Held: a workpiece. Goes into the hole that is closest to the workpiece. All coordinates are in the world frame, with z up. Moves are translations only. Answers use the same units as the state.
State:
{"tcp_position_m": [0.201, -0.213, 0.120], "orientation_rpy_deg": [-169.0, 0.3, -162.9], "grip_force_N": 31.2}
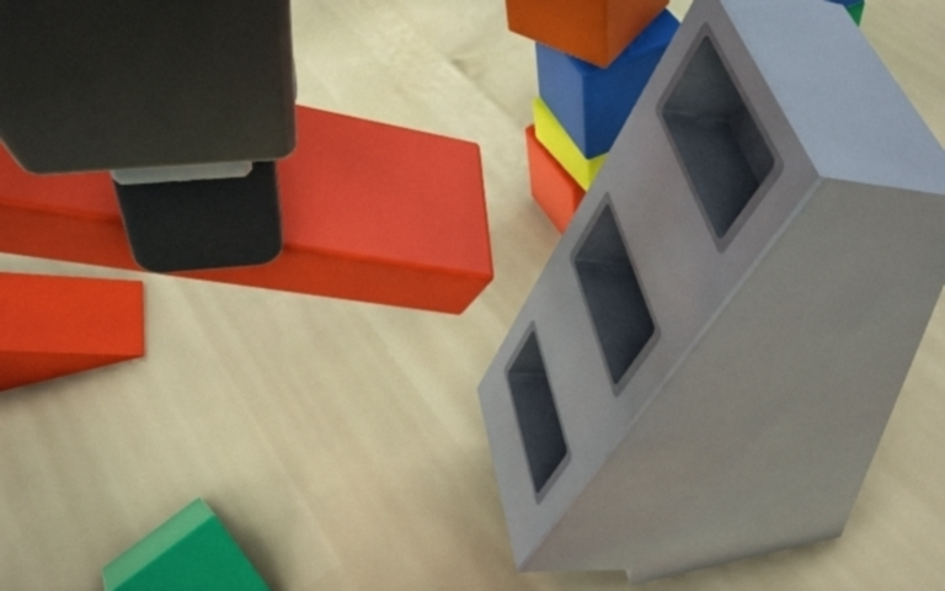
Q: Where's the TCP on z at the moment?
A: 0.120

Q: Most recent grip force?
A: 31.2 N

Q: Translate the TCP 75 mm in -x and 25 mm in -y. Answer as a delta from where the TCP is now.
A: [-0.075, -0.025, 0.000]
